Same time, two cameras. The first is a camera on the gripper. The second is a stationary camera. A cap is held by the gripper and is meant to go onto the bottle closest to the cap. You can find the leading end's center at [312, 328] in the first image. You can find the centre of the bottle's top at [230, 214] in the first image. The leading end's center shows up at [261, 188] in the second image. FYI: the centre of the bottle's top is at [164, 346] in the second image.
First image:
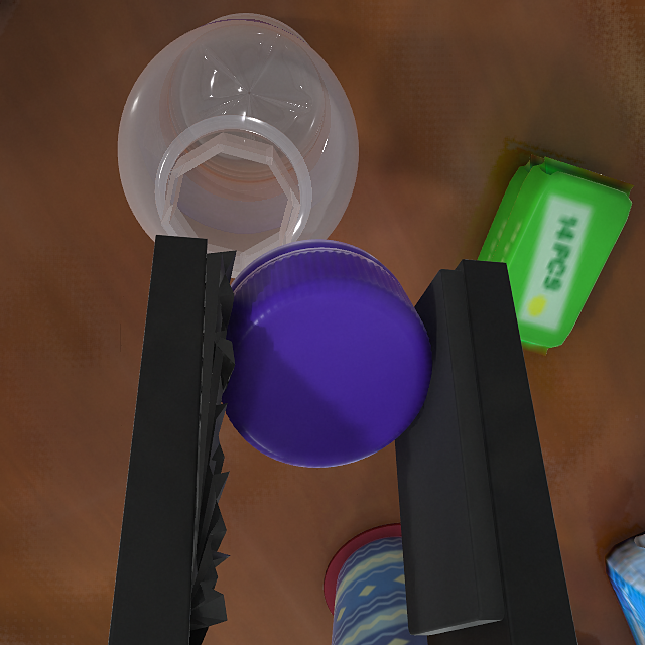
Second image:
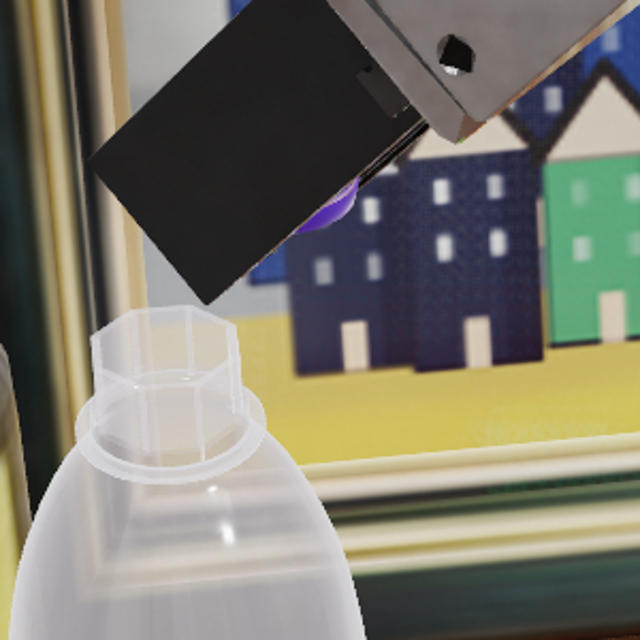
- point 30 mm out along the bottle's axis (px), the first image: [222, 267]
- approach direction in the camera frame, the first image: [-0.07, -0.38, 0.92]
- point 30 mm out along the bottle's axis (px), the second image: [153, 184]
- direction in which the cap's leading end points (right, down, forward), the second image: [-0.06, 0.85, 0.52]
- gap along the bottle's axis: 24.5 mm
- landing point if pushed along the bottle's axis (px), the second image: [268, 319]
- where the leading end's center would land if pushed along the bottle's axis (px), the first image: [304, 277]
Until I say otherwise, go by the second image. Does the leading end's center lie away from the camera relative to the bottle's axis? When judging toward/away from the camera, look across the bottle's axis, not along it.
yes
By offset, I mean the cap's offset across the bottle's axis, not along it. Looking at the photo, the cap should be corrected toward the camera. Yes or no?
Yes
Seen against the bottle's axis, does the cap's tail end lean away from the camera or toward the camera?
away
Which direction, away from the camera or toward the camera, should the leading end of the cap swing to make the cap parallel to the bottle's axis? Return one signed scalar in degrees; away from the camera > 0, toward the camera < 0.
2
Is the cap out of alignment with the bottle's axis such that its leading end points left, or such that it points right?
left
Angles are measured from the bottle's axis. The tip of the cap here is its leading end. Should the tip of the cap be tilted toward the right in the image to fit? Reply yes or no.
yes
